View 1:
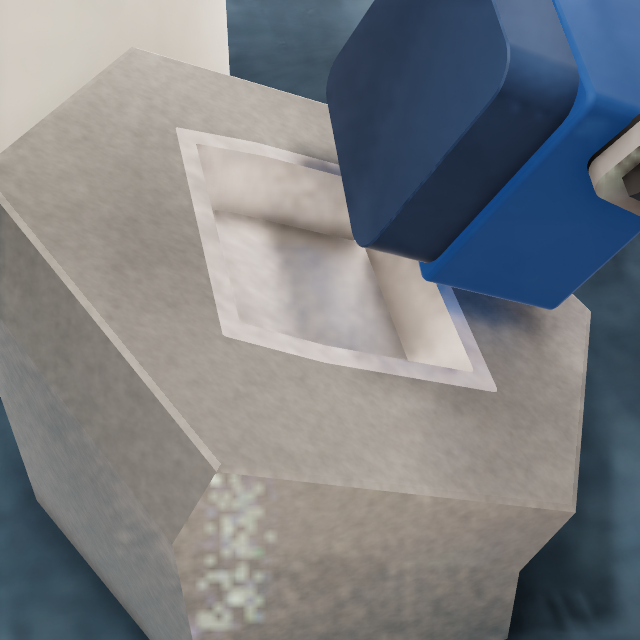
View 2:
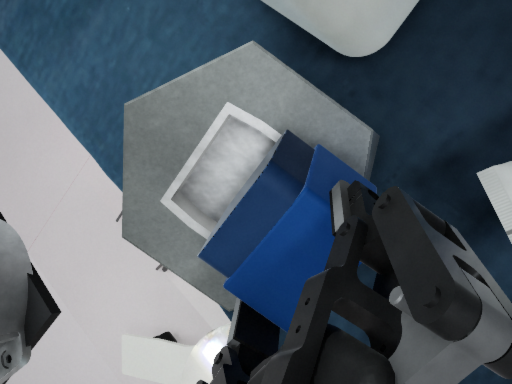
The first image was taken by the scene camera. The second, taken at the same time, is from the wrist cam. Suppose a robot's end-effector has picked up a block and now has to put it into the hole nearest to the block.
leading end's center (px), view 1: (432, 191)
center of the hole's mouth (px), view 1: (329, 250)
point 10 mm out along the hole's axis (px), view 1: (348, 218)
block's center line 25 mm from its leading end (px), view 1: (489, 124)
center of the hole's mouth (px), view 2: (239, 187)
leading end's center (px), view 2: (297, 197)
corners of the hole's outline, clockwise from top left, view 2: (231, 110), (315, 171), (247, 258), (168, 202)
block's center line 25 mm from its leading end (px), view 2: (291, 217)
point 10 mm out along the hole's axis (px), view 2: (237, 191)
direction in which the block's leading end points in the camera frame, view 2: [0.21, -0.40, 0.89]
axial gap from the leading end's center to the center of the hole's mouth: 12.0 mm
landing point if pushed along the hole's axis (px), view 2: (298, 192)
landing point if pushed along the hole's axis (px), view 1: (410, 227)
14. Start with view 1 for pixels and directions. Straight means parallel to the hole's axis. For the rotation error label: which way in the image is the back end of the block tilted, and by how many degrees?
Right, 6.2°
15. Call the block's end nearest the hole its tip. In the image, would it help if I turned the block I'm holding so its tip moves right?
Yes
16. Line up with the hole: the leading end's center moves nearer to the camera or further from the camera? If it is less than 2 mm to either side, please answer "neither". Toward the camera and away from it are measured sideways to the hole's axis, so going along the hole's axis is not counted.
nearer
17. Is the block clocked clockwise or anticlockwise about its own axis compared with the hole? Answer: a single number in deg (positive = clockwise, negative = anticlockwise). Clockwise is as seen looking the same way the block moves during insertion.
0.5
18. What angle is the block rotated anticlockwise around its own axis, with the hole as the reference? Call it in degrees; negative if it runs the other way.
-0.5
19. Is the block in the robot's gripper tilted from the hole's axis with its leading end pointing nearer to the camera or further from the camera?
further
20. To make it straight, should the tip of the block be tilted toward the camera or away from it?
The tip should be tilted 8.9° toward the camera.
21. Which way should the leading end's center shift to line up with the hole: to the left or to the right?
left
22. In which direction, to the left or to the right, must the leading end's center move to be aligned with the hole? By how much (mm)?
13.9 mm left
